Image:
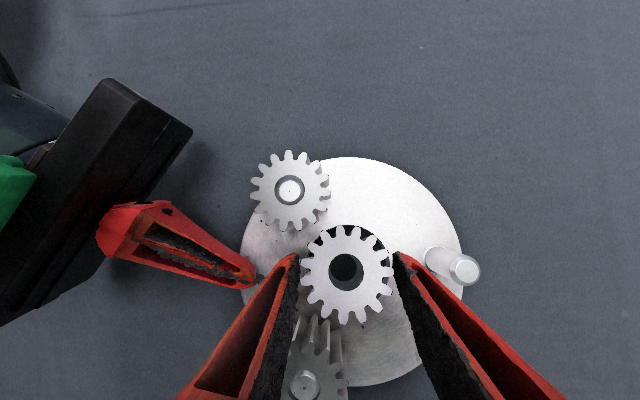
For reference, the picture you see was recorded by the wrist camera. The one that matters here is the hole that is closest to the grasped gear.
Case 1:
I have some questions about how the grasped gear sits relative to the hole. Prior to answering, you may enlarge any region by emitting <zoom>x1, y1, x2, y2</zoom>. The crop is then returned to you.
<zoom>270, 170, 430, 330</zoom>
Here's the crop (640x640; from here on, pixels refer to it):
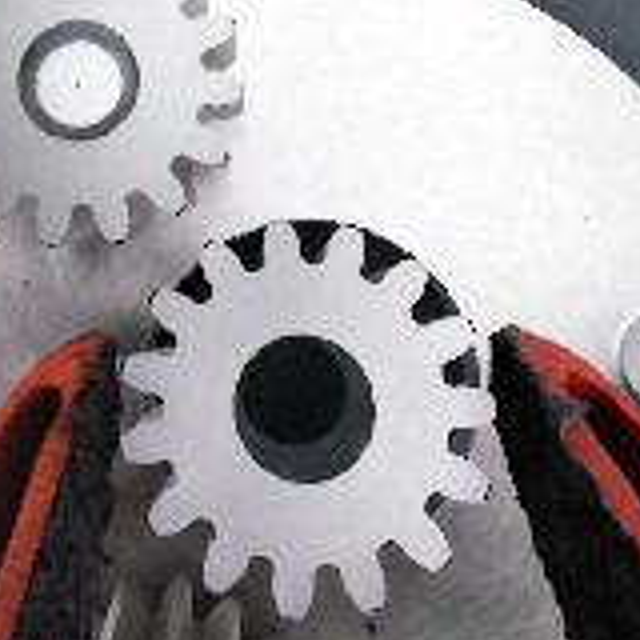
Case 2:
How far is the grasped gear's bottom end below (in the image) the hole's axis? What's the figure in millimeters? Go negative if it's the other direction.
-2
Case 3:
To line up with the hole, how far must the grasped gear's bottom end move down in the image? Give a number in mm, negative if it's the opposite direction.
2
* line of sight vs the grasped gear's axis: 5 degrees
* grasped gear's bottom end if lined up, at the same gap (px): [315, 402]
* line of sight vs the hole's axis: 15 degrees
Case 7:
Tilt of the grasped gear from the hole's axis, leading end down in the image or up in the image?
down
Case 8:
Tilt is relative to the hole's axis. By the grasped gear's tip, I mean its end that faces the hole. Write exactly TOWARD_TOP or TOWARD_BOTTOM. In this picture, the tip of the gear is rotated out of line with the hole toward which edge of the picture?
TOWARD_BOTTOM
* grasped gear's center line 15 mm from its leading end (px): [298, 398]
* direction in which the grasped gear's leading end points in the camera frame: [0.07, 0.26, 0.96]
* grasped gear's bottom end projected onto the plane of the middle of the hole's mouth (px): [289, 373]
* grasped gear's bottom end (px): [293, 388]
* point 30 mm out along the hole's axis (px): [333, 457]
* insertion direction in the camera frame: [0.05, 0.08, 1.00]
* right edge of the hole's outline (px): [479, 389]
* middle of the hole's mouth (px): [310, 386]
